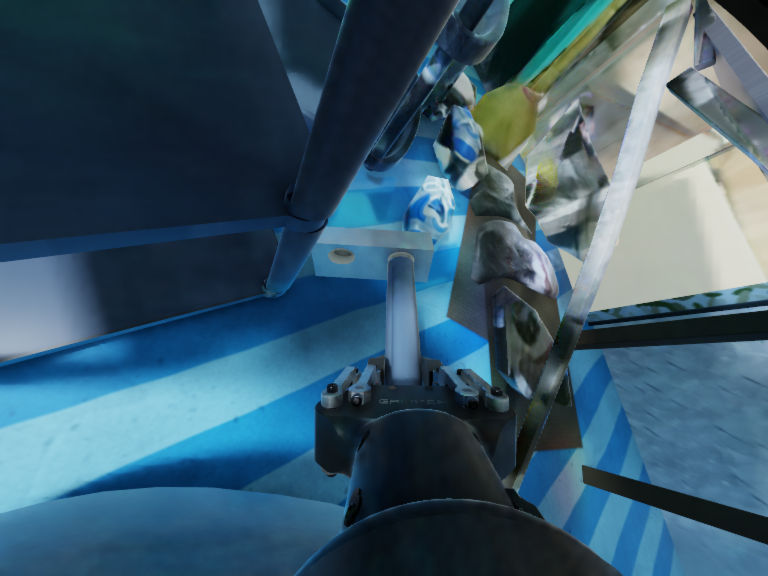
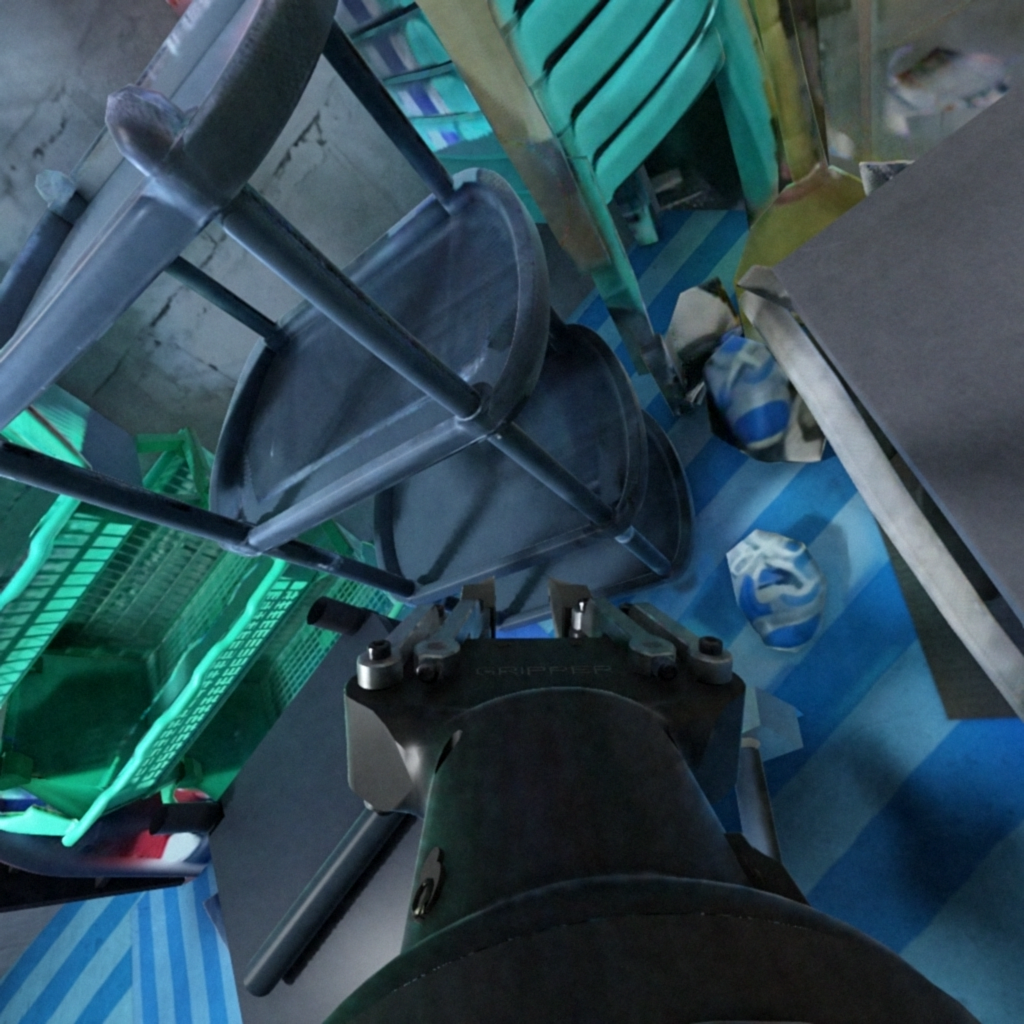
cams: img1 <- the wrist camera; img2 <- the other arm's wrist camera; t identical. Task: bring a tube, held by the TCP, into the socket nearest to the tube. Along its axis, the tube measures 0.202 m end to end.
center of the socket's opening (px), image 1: [400, 260]
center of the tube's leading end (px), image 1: [400, 263]
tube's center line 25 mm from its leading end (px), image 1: [400, 276]
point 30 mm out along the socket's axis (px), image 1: [401, 274]
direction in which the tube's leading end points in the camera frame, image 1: [0.03, -0.72, 0.70]
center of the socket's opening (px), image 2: [744, 745]
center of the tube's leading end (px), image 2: [744, 752]
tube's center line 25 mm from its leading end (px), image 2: [749, 778]
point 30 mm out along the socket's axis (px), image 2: [748, 774]
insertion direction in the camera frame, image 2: [0.22, -0.63, 0.74]
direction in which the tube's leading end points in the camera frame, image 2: [0.15, -0.66, 0.74]
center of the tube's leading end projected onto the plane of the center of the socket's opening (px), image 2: [743, 745]
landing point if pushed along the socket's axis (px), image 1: [400, 259]
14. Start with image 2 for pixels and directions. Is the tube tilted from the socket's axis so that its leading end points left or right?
left
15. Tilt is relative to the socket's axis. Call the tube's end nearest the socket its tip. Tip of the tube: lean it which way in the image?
Right
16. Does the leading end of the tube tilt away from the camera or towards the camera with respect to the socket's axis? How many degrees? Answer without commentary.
3 deg towards
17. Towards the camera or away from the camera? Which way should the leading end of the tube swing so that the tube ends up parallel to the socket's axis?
away
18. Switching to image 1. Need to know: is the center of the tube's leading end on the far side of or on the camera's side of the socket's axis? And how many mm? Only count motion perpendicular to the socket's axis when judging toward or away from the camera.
0 mm
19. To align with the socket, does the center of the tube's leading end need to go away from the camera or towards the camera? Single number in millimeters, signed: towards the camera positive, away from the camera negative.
0
